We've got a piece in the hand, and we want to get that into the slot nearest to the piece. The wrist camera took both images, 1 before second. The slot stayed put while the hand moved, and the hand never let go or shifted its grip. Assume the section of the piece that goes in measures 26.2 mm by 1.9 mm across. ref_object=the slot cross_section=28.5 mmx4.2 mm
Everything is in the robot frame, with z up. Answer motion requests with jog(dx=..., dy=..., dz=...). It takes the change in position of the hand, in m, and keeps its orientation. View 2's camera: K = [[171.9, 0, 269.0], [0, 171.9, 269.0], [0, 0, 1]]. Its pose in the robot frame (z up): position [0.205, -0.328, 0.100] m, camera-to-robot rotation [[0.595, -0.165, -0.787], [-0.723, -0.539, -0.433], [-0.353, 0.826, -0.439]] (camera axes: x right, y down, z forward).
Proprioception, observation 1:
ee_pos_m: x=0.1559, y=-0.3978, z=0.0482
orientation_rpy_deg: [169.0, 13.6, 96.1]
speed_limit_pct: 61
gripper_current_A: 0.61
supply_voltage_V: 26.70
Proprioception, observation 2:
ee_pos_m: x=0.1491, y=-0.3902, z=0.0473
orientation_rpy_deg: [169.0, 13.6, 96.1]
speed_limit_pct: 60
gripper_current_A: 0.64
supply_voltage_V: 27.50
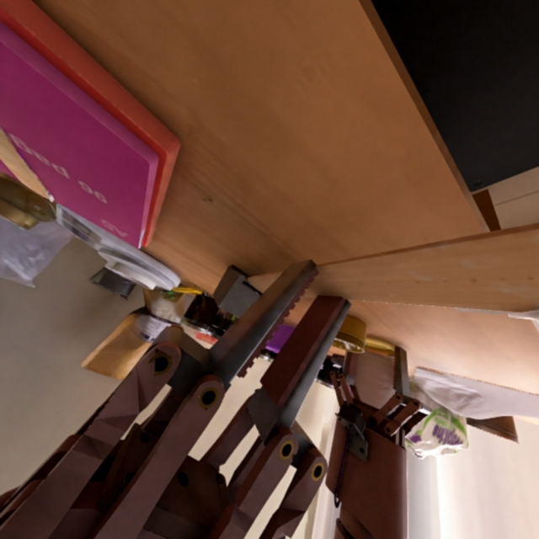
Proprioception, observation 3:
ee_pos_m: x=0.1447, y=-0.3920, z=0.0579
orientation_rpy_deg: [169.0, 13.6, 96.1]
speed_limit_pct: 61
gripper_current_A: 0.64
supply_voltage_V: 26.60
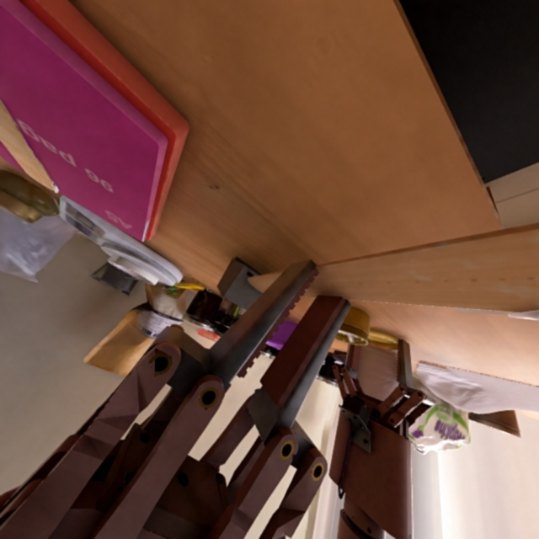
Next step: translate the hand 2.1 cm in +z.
jog(dx=0.0000, dy=0.0000, dz=0.0210)
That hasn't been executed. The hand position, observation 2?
x=0.1491, y=-0.3902, z=0.0473
